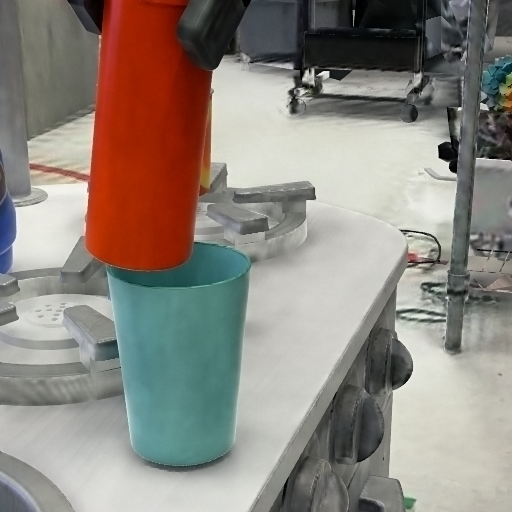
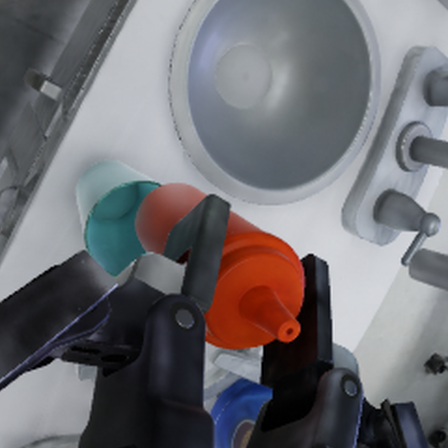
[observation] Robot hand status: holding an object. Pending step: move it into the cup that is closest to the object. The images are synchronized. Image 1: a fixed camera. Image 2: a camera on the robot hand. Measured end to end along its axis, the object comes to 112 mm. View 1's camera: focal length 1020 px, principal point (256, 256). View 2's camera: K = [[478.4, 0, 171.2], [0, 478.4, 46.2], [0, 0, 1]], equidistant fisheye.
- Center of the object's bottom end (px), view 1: (138, 249)
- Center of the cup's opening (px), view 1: (179, 263)
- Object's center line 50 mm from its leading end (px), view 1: (153, 100)
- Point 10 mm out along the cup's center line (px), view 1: (178, 234)
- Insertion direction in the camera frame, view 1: [0.00, 0.95, 0.32]
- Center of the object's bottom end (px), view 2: (174, 221)
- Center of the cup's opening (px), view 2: (138, 232)
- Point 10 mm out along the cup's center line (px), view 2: (145, 240)
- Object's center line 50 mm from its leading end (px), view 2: (208, 255)
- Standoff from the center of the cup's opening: 7.9 mm
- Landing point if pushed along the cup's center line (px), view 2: (168, 215)
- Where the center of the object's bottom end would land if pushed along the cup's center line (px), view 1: (139, 272)
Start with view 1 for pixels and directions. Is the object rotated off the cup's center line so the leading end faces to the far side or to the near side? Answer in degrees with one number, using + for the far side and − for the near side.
+6
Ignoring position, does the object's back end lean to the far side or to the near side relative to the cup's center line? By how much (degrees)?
Near side, 6 degrees
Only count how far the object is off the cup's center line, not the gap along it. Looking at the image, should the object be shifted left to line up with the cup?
No
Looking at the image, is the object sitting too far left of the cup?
Yes
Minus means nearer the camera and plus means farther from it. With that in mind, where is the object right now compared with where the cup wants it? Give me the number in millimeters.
-7.9 mm
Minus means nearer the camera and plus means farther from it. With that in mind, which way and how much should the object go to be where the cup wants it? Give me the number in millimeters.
+7.9 mm
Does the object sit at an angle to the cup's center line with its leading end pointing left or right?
Left
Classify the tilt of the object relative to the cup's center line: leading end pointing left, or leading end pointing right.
Left
